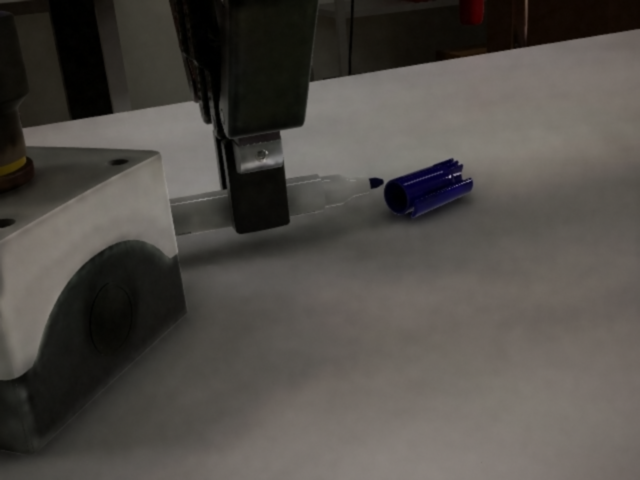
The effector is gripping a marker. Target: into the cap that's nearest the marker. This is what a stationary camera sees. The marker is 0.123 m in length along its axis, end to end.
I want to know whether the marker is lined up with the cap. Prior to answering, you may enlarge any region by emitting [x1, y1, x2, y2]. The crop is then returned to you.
[300, 110, 440, 250]
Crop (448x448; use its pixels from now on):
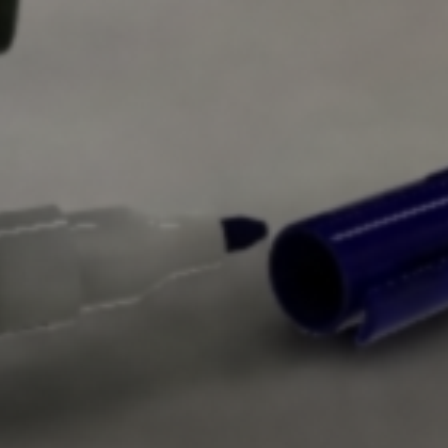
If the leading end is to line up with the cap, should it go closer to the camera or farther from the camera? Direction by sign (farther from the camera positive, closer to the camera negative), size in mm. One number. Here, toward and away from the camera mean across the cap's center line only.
3
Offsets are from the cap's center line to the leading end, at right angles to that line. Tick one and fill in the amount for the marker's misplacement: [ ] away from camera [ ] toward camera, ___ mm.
Toward camera, 3 mm
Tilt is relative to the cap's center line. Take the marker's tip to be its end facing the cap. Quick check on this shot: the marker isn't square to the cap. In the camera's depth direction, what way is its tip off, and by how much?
Toward the camera, 19°
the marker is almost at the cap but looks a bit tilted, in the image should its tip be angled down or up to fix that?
its tip should be angled up.
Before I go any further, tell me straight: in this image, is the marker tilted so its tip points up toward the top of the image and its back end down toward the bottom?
No
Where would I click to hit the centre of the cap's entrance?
(307, 279)
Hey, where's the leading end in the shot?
(268, 228)
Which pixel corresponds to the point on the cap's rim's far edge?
(276, 290)
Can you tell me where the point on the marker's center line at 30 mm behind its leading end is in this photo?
(50, 266)
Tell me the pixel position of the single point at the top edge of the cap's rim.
(290, 232)
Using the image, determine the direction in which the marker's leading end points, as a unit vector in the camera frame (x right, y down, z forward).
[0.94, -0.18, 0.28]
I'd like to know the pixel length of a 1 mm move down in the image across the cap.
7.6
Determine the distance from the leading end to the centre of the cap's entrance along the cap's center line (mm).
6 mm
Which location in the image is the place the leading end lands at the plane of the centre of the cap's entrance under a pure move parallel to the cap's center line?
(301, 216)
